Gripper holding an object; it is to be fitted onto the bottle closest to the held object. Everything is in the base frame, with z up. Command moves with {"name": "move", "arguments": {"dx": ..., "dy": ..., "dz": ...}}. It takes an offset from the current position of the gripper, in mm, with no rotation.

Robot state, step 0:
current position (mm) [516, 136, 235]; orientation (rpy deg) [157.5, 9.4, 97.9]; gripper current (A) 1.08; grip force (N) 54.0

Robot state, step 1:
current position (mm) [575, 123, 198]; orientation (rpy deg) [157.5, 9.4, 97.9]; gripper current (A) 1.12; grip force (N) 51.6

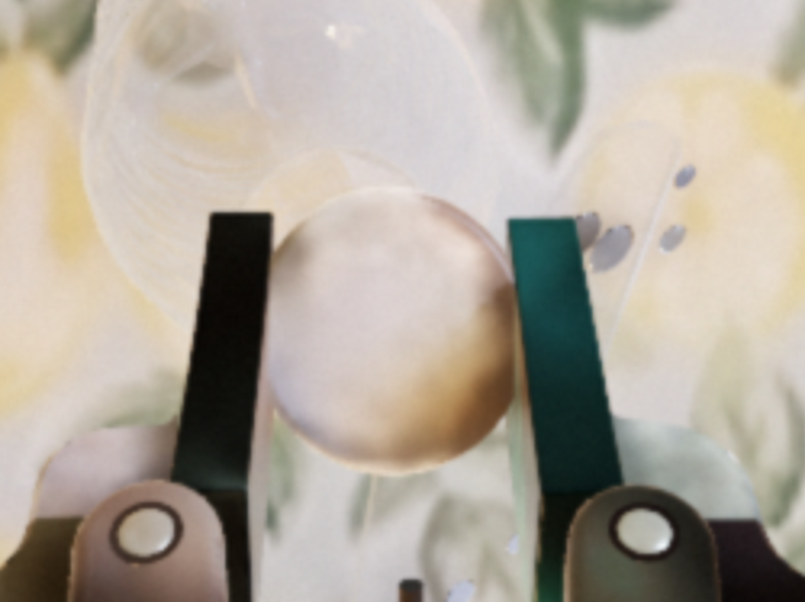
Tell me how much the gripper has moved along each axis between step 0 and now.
[59, -13, -37]

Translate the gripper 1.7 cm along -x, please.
{"name": "move", "arguments": {"dx": -17, "dy": 0, "dz": 0}}
